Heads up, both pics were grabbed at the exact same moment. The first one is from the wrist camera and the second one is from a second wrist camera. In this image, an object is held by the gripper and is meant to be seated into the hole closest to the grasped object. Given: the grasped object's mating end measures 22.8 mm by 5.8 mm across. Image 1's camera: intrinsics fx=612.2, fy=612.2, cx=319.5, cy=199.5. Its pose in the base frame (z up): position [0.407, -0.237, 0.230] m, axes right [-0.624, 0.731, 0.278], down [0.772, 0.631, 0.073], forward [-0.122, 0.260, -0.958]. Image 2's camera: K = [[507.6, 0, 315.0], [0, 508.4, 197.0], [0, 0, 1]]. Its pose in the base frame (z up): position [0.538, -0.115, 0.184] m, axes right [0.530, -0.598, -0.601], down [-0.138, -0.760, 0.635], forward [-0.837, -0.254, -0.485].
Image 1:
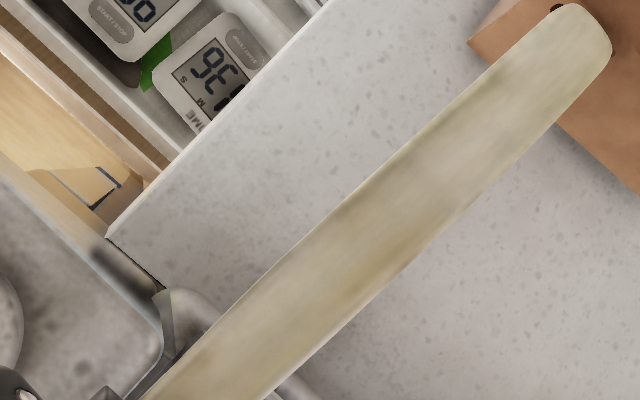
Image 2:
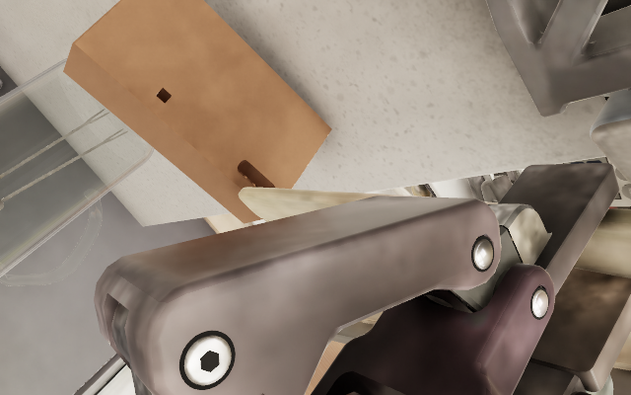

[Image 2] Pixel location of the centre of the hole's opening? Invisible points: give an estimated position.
[256, 178]
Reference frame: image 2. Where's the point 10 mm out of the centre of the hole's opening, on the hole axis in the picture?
[264, 175]
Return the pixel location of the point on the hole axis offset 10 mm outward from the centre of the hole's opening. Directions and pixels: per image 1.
[564, 55]
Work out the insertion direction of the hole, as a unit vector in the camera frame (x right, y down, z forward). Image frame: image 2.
[-0.53, 0.14, 0.84]
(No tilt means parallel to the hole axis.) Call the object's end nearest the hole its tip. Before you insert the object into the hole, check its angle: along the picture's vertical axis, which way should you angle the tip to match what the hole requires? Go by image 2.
Down
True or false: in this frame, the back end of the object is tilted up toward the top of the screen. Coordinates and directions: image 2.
False
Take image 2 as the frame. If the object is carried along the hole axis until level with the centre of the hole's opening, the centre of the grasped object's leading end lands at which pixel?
[244, 204]
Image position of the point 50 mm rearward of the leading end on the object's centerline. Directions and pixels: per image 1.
[482, 131]
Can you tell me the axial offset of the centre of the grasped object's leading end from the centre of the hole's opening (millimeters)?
6.3 mm
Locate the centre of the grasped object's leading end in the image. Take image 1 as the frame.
[594, 23]
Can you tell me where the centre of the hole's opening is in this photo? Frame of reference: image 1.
[582, 31]
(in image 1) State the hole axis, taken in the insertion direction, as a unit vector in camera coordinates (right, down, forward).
[0.62, -0.77, 0.12]
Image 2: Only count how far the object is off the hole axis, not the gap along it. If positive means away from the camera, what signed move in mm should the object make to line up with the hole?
+12.2 mm
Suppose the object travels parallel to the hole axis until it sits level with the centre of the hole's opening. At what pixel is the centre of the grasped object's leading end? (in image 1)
[606, 8]
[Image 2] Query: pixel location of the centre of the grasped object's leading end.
[249, 203]
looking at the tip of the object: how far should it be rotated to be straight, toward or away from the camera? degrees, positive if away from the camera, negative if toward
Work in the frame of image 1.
-8°
